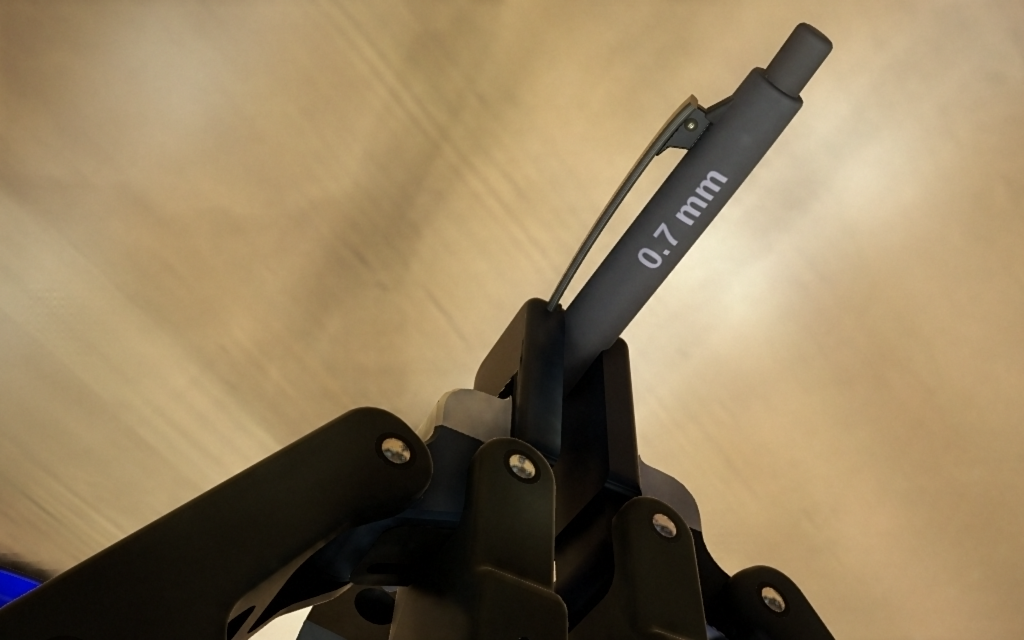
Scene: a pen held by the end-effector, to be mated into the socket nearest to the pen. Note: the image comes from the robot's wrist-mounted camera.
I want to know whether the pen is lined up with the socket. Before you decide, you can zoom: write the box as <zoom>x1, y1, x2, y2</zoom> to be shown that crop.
<zoom>330, 540, 430, 640</zoom>
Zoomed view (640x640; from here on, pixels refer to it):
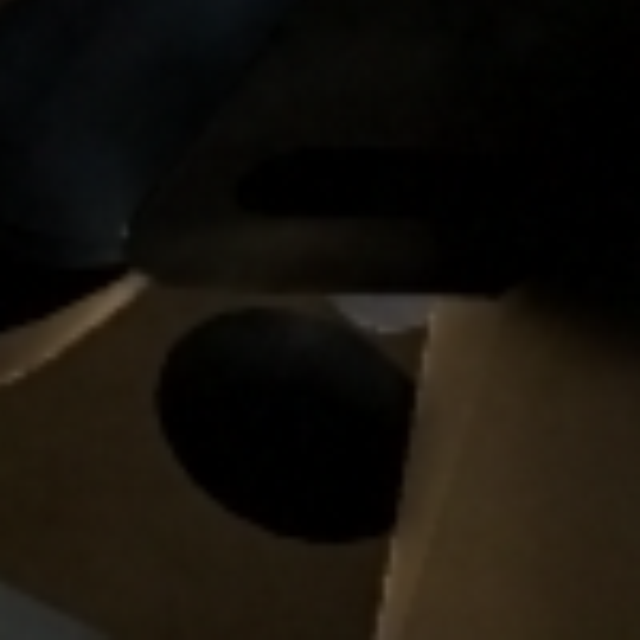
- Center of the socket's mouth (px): [299, 423]
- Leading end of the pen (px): [370, 285]
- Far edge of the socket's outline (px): [346, 327]
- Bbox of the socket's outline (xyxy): [156, 308, 439, 542]
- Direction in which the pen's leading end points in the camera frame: [-0.50, 0.71, 0.50]
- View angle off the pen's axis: 44°
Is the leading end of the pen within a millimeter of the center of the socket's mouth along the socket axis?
No
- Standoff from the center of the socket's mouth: 6.8 mm
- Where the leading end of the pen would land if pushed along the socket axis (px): [301, 425]
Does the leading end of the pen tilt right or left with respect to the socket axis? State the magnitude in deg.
8° left
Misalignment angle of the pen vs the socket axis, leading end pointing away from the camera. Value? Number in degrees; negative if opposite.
4
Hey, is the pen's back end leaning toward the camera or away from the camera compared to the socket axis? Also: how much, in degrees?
4° toward
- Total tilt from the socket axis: 9°
